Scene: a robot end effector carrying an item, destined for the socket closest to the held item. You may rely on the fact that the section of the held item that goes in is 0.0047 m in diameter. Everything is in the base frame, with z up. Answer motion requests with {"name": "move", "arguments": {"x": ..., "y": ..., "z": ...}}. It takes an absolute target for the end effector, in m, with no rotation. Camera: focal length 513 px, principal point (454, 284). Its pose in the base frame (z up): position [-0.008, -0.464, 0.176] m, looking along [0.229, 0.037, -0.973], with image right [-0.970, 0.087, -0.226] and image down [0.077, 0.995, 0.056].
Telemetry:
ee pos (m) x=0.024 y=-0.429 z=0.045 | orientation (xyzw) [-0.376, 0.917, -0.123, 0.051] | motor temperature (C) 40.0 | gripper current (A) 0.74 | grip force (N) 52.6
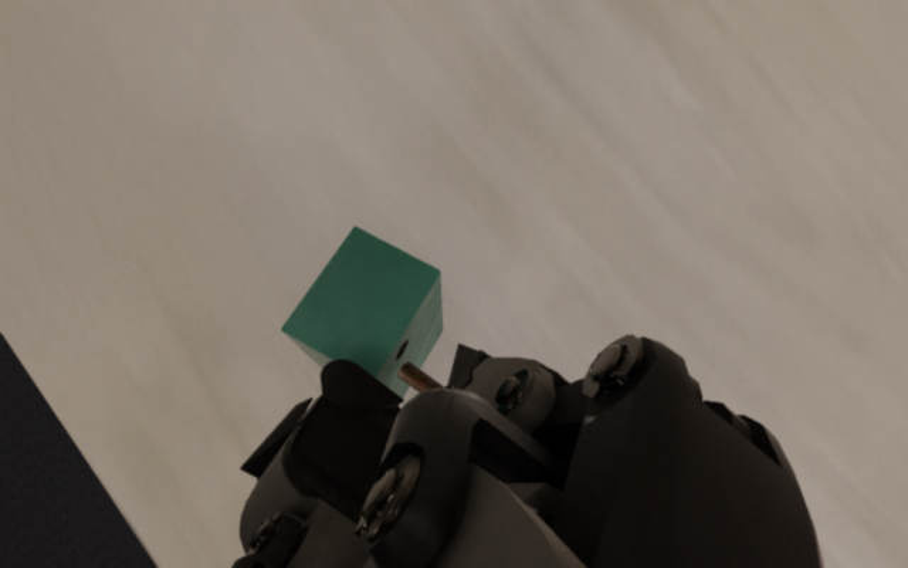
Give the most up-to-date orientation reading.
[-0.376, 0.917, -0.123, 0.051]
